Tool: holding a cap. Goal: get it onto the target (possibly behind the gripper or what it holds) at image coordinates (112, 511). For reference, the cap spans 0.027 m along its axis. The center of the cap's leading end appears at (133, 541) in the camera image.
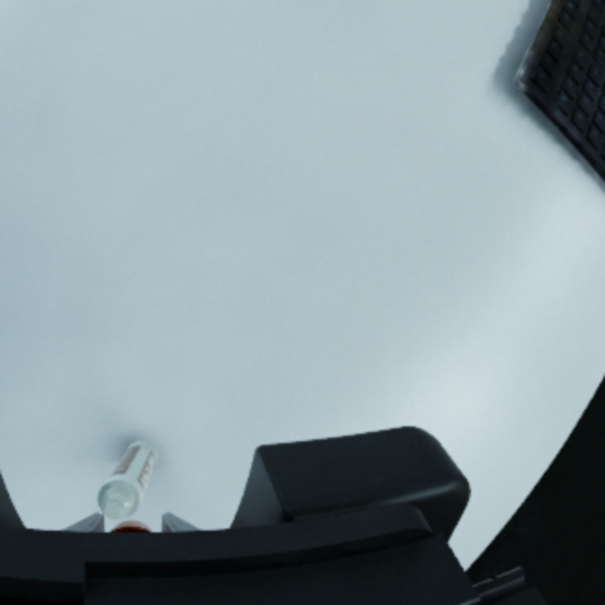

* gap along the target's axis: 29 mm
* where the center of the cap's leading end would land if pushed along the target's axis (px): (139, 514)
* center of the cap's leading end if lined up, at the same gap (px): (101, 537)
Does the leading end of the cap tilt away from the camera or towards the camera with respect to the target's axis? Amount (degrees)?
Can't tell exactly from this view: somewhere between 1° away and 34° away. A closer look or another angle would help.
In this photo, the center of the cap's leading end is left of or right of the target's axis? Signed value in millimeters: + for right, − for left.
+10
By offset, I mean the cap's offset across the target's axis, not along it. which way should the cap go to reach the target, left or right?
left
